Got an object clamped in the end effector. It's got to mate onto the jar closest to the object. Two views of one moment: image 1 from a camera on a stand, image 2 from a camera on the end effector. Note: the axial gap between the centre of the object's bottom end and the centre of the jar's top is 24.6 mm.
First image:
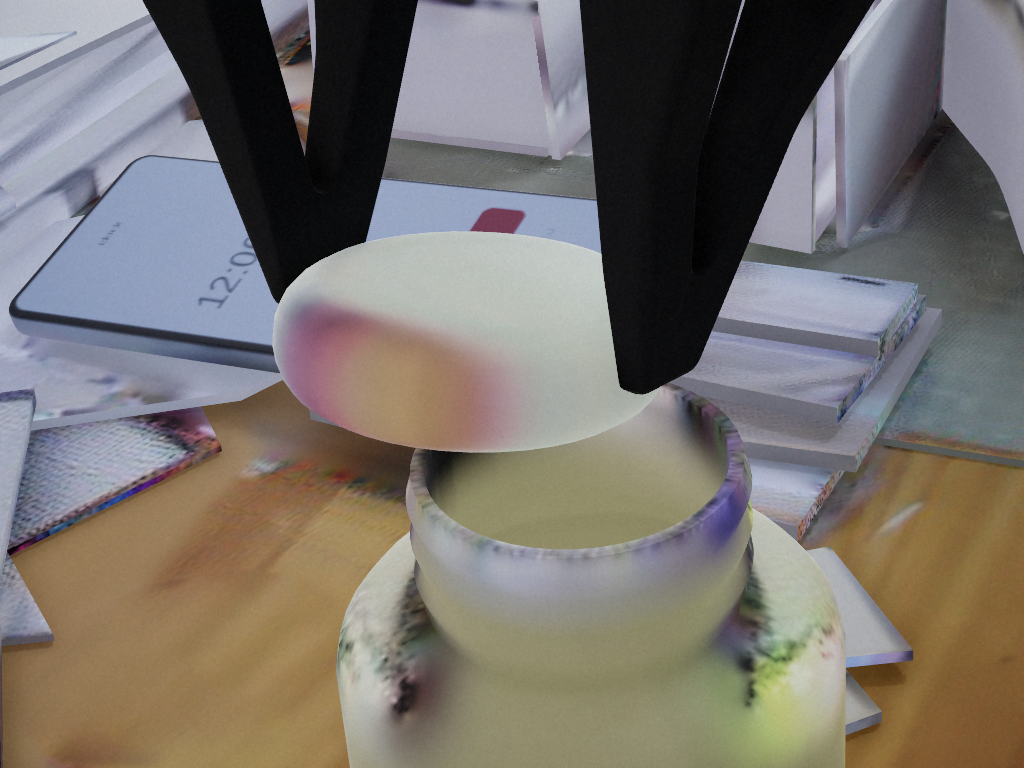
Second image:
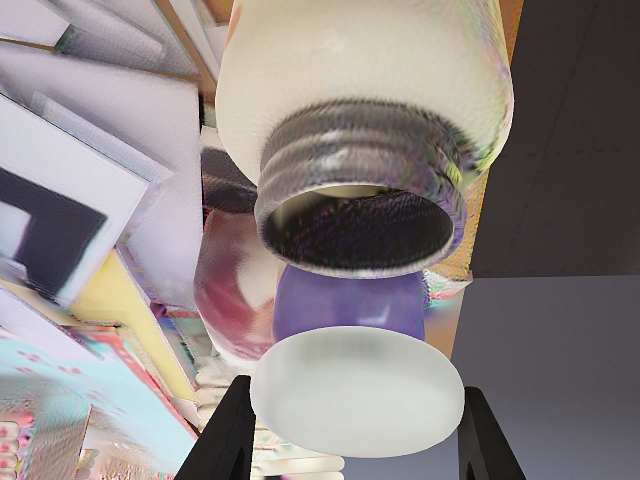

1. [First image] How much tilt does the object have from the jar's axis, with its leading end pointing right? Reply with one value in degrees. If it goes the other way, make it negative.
-6
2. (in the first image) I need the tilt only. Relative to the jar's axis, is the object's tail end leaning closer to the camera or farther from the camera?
Farther
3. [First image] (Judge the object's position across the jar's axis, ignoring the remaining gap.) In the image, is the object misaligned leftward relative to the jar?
Yes
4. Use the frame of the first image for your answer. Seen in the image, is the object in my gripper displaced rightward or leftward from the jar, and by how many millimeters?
Leftward, 13.3 mm
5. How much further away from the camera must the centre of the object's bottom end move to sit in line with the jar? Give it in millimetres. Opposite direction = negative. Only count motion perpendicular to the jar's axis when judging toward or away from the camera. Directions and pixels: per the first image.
19.2
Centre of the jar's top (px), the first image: [576, 459]
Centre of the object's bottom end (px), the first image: [471, 390]
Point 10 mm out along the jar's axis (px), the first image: [572, 399]
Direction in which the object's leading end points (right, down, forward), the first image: [-0.03, 0.93, 0.36]
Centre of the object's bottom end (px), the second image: [356, 368]
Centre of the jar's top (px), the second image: [358, 237]
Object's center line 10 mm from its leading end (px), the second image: [355, 408]
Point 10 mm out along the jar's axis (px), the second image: [357, 276]
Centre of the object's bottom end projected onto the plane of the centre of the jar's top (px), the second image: [358, 278]
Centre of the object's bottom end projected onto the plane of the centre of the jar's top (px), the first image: [487, 546]
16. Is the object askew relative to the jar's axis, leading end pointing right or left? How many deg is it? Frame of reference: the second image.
1° right
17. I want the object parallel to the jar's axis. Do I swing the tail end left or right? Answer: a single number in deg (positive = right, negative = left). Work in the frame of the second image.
1
